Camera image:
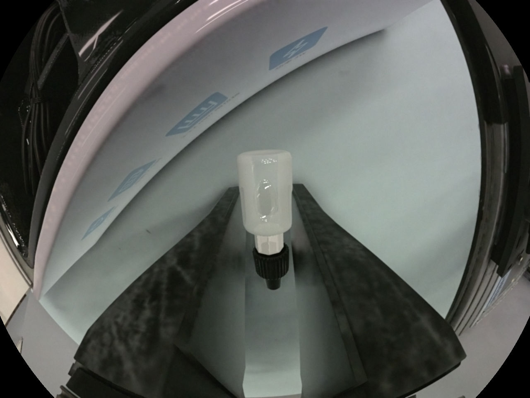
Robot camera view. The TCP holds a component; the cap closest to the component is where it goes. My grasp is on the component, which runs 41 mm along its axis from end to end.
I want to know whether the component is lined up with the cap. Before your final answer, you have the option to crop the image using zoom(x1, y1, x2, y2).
zoom(180, 150, 320, 290)
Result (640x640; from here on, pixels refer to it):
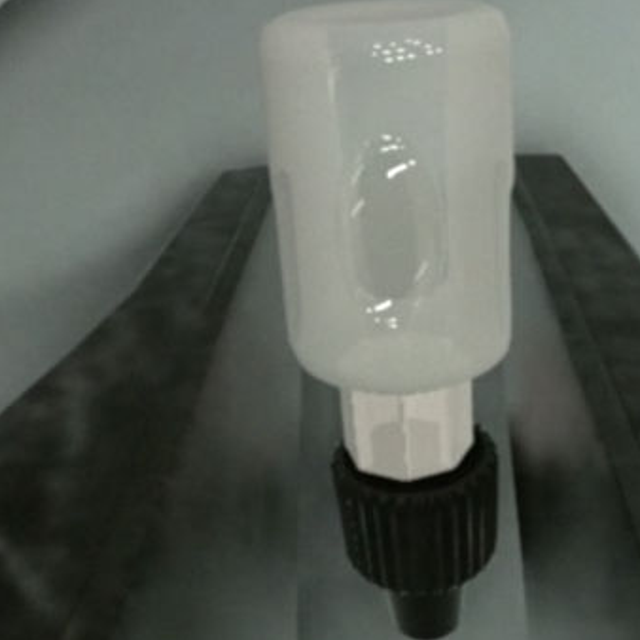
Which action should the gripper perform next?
It's lined up and straight, so guide it straight in.
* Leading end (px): (408, 443)
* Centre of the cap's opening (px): (413, 451)
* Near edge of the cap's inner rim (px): (417, 493)
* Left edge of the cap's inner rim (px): (342, 456)
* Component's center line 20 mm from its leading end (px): (397, 250)
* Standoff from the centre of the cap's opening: 1 mm
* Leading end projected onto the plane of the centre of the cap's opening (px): (409, 449)
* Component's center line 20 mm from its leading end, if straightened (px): (392, 251)
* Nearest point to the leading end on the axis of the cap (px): (413, 445)
